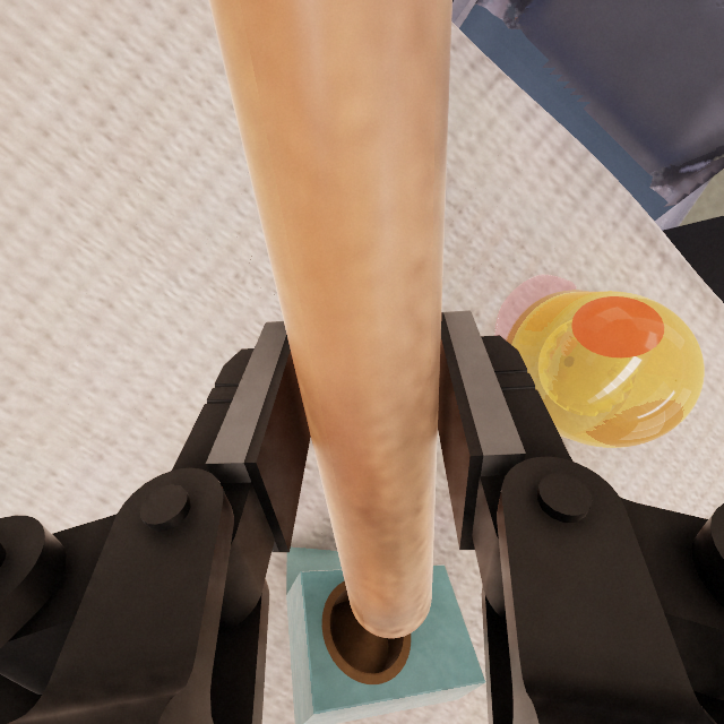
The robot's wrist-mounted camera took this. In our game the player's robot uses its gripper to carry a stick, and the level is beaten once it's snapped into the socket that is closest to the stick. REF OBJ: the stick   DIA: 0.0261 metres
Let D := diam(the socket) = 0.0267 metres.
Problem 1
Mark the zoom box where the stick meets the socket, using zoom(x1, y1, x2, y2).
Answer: zoom(304, 304, 724, 724)
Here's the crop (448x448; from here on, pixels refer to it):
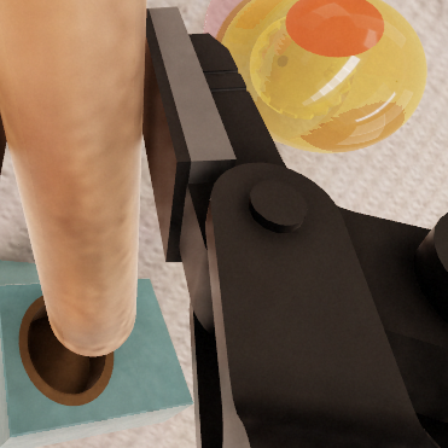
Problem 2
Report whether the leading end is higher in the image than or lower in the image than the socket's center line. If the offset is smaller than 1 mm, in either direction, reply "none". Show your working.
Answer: Leading end at (91, 308), socket at (67, 343)
Gap along the axis ≈ 19.7 mm
Pushed straight in, it lands at (67, 334)
Its miss has a component of 8.8 px toward the top of the picture
Scale that way ≈ 3.42 px/mm
Offset = 8.8 / 3.42 = 2.6 mm
Answer: Higher
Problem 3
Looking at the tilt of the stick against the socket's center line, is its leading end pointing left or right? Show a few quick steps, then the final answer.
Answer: Leading end at (91, 308)
50 mm back along its center line: (81, 209)
If it were straight, that would be at (174, 214)
The difference has a component of 86.0 px left
At about 3.97 px/mm, that's 86.0 / 3.97 = 21.7 mm
Its tail end leans asin(21.7 / 50) = 26° that way, so its leading end points right
Answer: Right
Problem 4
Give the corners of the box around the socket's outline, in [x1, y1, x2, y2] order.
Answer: [27, 299, 105, 394]
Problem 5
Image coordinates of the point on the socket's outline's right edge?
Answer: (105, 349)
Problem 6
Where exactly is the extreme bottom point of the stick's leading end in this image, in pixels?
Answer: (94, 357)
